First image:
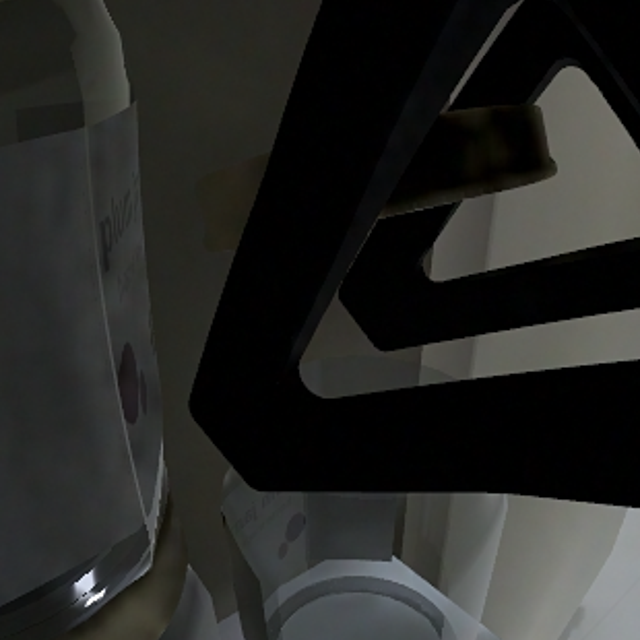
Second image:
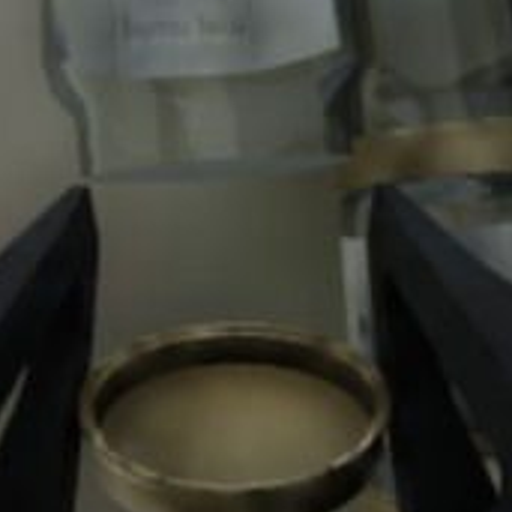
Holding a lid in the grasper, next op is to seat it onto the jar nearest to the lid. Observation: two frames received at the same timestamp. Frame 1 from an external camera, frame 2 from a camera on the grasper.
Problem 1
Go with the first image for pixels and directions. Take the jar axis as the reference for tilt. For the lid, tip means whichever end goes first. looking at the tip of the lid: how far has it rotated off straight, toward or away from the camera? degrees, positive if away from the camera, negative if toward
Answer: -10°
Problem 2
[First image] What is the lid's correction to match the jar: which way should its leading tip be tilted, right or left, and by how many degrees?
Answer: Left, 16 degrees
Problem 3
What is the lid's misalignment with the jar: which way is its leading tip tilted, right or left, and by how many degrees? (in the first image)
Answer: Right, 16 degrees
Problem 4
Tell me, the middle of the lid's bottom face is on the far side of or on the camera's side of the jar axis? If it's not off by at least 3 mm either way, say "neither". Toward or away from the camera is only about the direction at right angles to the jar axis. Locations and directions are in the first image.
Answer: neither
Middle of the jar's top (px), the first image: [368, 415]
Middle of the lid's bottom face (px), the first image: [379, 203]
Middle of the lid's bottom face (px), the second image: [234, 390]
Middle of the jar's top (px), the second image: [217, 171]
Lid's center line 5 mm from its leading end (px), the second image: [234, 417]
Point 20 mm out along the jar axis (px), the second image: [227, 302]
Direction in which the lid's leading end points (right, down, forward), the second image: [-0.01, -0.99, -0.14]
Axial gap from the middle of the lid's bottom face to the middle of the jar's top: 34.0 mm
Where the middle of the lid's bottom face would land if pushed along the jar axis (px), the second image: [216, 171]
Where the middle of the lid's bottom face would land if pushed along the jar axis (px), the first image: [366, 414]
